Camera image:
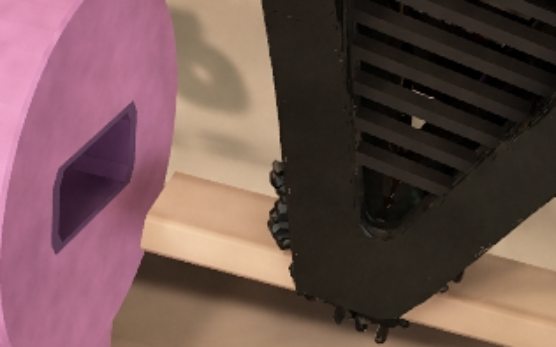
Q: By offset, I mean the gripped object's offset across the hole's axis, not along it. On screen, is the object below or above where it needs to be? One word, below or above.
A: below
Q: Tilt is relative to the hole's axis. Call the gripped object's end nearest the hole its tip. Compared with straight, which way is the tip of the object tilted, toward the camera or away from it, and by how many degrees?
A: Toward the camera, 10.5°
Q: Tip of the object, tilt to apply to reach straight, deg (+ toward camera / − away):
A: -10.5°
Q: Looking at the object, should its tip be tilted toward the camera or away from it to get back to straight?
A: away
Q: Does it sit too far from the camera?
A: No.
